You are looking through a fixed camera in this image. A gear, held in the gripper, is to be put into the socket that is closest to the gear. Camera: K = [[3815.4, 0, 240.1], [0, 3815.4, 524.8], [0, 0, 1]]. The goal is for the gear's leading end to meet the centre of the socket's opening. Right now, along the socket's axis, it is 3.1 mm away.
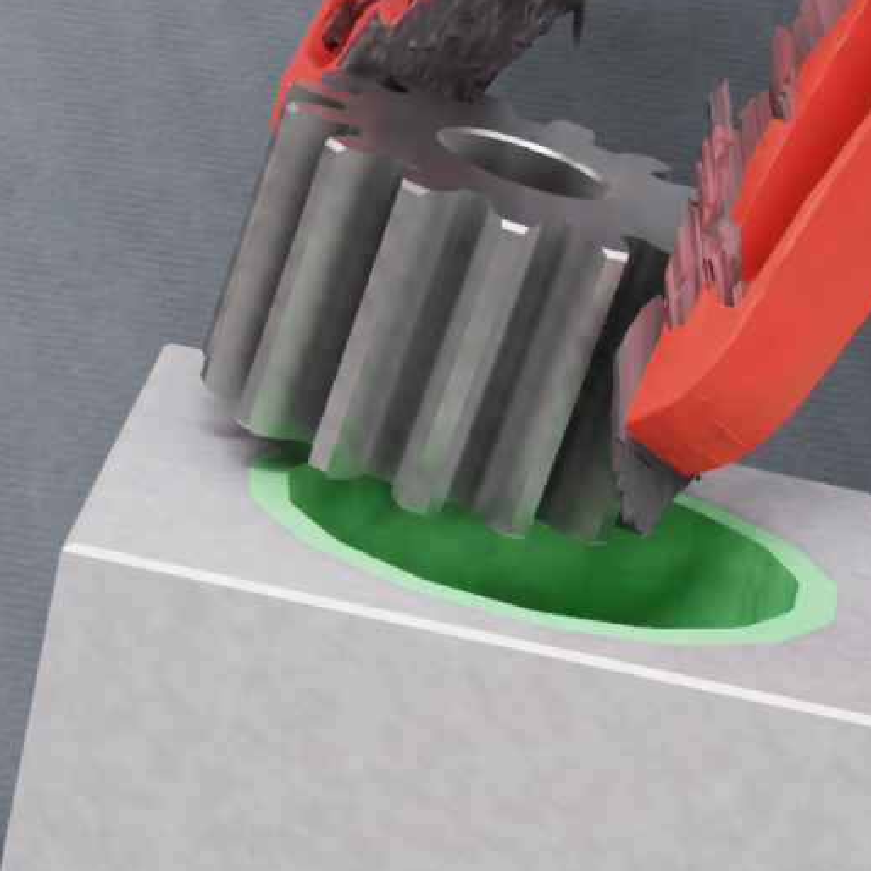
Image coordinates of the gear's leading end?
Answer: (429, 436)

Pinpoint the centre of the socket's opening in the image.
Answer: (542, 533)

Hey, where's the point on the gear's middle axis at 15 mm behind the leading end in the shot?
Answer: (484, 277)

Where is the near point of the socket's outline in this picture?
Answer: (530, 609)

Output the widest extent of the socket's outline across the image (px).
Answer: 521

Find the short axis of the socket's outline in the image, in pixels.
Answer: 144

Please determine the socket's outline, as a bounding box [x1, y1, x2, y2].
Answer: [288, 446, 799, 628]

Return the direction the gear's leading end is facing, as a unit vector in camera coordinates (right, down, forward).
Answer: [-0.30, 0.89, 0.34]

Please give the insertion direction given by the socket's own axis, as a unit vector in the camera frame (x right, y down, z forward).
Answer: [-0.19, 0.94, 0.29]

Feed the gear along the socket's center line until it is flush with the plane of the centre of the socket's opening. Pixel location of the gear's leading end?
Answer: (422, 470)

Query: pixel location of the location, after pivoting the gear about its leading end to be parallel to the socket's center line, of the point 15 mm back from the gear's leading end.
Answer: (465, 270)

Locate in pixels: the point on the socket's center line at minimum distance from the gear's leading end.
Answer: (550, 498)

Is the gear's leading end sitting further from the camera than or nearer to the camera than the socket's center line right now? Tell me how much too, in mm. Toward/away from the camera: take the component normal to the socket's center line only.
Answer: 11 mm further

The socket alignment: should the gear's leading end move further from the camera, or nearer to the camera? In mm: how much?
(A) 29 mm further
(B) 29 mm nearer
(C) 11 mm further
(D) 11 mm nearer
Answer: D

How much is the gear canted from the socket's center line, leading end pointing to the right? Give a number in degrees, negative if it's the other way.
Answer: -7

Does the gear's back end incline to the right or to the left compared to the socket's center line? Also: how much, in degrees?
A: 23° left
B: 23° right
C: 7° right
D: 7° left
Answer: C

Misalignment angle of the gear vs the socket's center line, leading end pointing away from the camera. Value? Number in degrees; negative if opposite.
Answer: 3

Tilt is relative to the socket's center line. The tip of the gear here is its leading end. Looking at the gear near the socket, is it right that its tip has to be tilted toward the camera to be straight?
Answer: Yes

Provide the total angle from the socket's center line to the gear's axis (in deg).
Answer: 7
